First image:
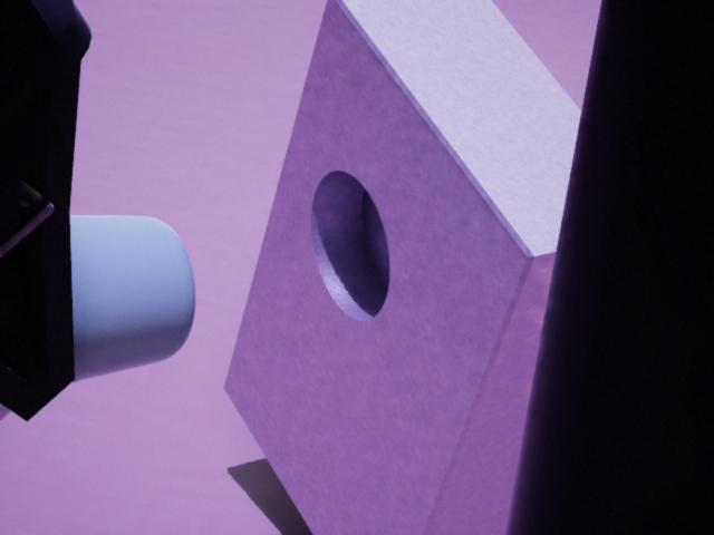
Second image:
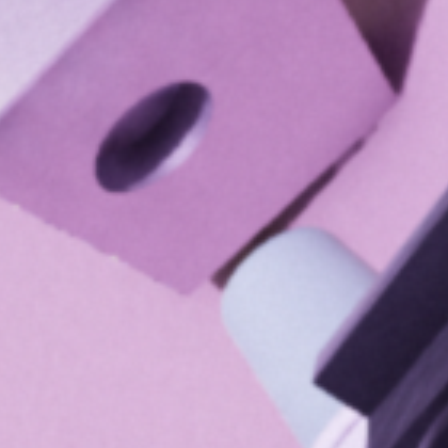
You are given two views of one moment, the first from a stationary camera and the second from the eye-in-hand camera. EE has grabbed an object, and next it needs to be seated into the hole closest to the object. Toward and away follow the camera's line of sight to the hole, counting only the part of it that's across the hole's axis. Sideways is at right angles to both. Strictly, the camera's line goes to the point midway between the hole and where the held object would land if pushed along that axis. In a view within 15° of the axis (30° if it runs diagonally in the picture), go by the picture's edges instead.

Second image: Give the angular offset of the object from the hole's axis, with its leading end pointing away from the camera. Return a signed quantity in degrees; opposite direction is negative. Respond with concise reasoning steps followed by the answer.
Leading end at (275, 276)
10 mm back along its center line: (308, 314)
If it were straight, that would be at (311, 317)
The difference has a component of 3.1 px toward the camera
At about 1.9 px/mm, that's 3.1 / 1.9 = 1.6 mm
Its back end leans asin(1.6 / 10) = 9° that way, so its leading end points away from the camera
Final answer: 9

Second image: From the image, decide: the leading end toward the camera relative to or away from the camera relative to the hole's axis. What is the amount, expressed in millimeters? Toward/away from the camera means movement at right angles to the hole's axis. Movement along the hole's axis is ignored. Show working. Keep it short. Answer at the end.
The second image: leading end at (275, 276), hole at (154, 139)
The first image: leading end at (161, 287), hole at (349, 246)
Let g be the gap along the axis, d the offset away from the second image's camera, and s the offset to the right in the second image
s ≈ 0.3 mm
In the second image it looks 32.1 mm out along the axis: 0.85 g + 0.52 d = 32.1
In the first image it looks 0.1 mm across the axis (down is positive): 0.58 d + 0.82 s = 0.1
Solving: g = 37.9 mm, d = -0.3 mm
Final answer: toward, 0.3 mm

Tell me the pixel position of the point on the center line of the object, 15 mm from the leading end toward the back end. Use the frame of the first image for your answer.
(84, 296)

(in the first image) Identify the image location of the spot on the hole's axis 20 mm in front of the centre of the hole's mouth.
(251, 267)

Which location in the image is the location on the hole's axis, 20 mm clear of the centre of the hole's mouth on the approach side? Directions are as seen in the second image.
(216, 210)

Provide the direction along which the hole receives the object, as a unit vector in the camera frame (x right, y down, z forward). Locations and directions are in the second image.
[-0.55, -0.72, 0.42]

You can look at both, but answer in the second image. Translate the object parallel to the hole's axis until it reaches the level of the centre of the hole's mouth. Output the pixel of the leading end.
(155, 138)

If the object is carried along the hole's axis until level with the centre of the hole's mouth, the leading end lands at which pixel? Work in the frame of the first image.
(350, 246)

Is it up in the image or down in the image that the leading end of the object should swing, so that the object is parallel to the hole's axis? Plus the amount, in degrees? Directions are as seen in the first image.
up, 5 degrees

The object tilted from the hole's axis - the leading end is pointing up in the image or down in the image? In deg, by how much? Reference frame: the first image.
down, 5 degrees
